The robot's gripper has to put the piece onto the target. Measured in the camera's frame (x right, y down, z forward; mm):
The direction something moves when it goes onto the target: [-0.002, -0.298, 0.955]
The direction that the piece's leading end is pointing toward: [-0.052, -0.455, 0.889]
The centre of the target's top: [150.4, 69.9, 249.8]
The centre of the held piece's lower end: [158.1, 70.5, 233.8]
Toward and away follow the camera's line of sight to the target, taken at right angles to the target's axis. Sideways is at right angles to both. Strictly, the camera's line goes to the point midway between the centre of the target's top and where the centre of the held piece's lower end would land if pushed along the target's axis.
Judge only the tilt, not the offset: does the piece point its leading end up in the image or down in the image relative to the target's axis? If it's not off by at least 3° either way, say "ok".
Up
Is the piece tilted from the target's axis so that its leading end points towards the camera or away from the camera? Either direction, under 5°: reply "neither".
Towards
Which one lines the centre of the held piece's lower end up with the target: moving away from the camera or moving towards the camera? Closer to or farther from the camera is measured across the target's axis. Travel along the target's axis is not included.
Towards
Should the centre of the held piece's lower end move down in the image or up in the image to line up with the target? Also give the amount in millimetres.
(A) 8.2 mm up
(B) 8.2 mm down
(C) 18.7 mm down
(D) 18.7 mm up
B
